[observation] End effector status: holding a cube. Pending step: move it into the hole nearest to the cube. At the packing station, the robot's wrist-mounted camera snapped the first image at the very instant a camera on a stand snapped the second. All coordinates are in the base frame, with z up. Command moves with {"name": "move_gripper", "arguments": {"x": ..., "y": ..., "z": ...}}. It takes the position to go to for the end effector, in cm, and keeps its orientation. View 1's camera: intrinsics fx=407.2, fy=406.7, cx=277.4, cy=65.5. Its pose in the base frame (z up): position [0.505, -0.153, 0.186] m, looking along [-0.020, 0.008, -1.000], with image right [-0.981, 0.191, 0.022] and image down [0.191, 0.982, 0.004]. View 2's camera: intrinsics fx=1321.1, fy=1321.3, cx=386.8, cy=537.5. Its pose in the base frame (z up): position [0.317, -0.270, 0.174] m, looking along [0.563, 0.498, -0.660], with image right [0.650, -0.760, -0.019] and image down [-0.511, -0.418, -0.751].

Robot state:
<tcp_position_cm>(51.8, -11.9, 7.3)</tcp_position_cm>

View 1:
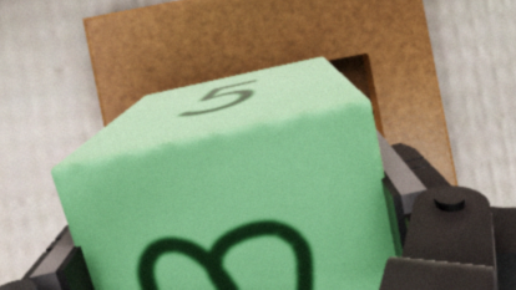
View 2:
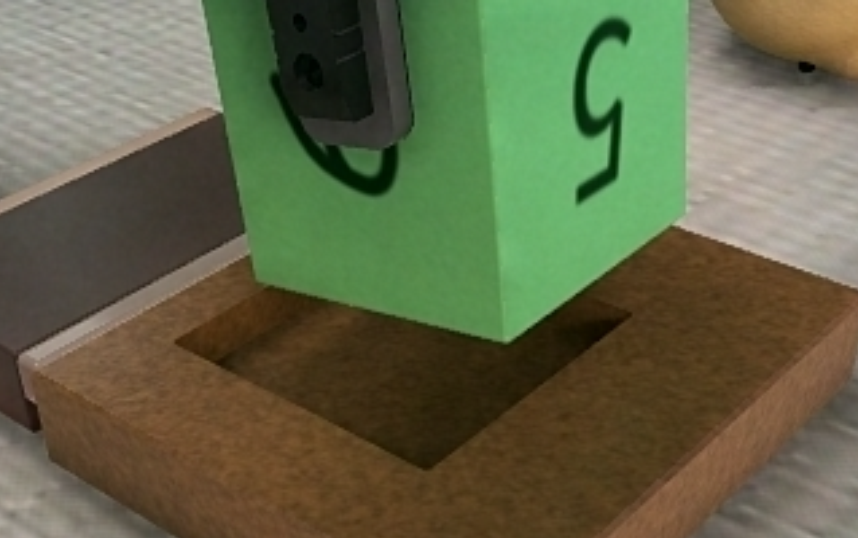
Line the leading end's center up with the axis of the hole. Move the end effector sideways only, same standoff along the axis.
{"name": "move_gripper", "arguments": {"x": 50.1, "y": -11.5, "z": 7.3}}
